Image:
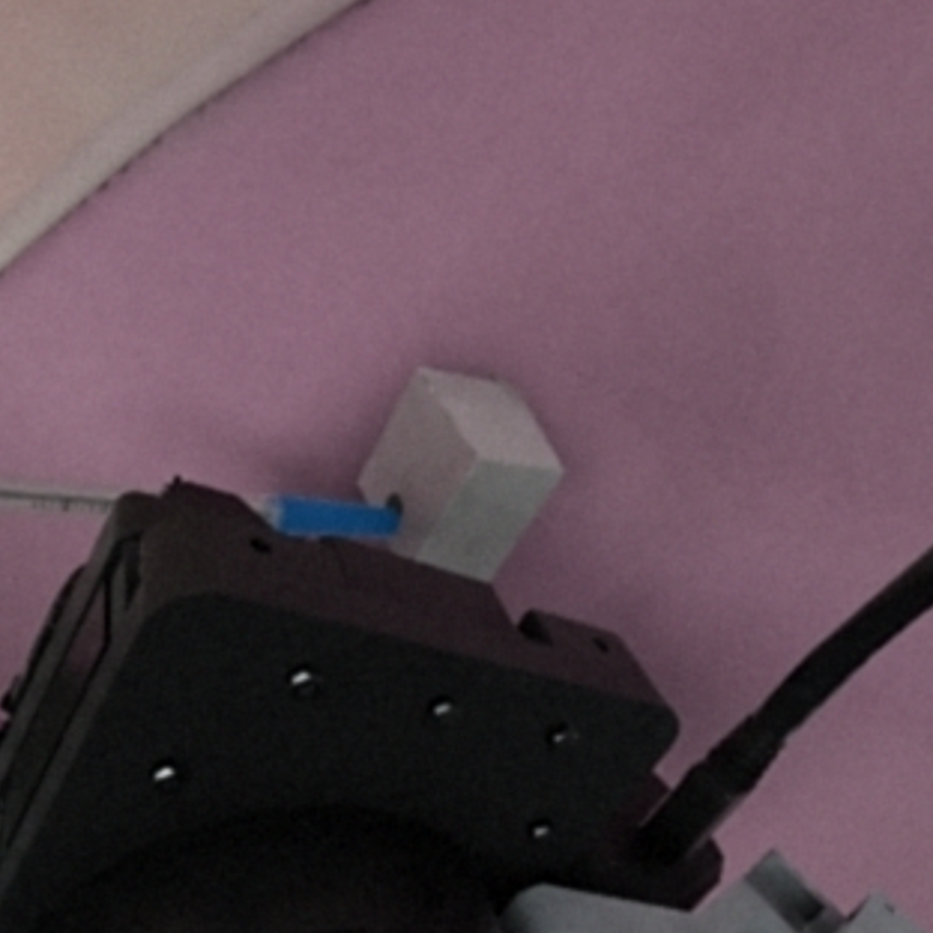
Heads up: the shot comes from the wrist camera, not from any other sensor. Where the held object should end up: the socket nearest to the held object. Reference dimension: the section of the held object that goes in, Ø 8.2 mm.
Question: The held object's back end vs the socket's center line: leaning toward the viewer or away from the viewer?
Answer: Toward
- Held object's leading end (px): [390, 522]
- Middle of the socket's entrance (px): [393, 509]
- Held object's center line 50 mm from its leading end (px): [241, 511]
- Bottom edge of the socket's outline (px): [391, 527]
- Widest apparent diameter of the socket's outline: 34 px
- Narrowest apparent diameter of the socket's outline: 19 px
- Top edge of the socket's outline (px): [394, 492]
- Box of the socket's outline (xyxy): [384, 492, 402, 527]
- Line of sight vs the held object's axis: 43°
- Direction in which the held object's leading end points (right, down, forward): [0.68, 0.10, 0.72]
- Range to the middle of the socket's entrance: 23.5 cm
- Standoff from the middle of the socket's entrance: 2.4 mm
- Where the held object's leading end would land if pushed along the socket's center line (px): [398, 523]
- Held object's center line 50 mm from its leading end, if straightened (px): [215, 507]
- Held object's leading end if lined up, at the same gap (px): [385, 509]
